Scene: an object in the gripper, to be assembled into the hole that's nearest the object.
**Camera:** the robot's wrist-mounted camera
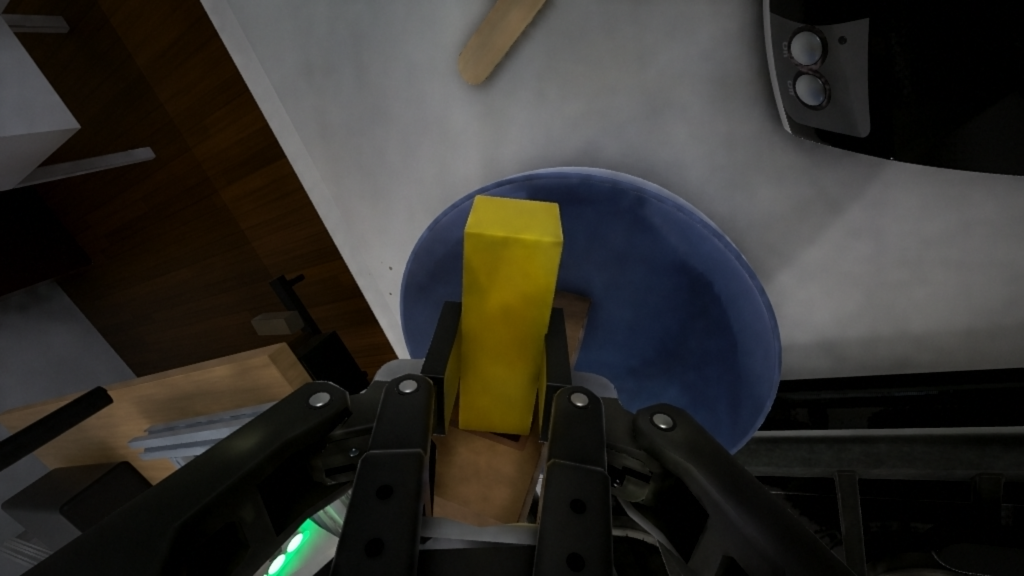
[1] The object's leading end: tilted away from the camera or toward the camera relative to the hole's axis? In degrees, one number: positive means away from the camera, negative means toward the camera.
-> 1.7
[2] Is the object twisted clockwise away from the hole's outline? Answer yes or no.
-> No
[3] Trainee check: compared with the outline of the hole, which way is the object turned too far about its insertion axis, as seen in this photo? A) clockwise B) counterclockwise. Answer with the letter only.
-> B
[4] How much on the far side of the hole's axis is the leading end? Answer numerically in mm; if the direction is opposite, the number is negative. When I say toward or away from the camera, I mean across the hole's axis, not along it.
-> -1.9
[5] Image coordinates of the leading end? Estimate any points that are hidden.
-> (496, 405)
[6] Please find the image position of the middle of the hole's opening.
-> (496, 403)
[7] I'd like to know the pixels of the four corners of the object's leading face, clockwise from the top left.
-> (467, 377), (529, 383), (529, 436), (458, 429)
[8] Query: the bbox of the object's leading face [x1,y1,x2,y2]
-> [458, 377, 529, 436]
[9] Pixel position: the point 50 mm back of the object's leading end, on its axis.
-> (506, 302)
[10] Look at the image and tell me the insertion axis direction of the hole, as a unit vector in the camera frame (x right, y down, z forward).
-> [-0.09, 0.85, 0.52]
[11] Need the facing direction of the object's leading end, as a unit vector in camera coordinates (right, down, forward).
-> [-0.09, 0.83, 0.55]
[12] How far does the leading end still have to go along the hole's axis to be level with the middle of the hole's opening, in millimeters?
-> 1.5 mm
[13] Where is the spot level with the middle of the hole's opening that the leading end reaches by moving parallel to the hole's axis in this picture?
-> (496, 407)
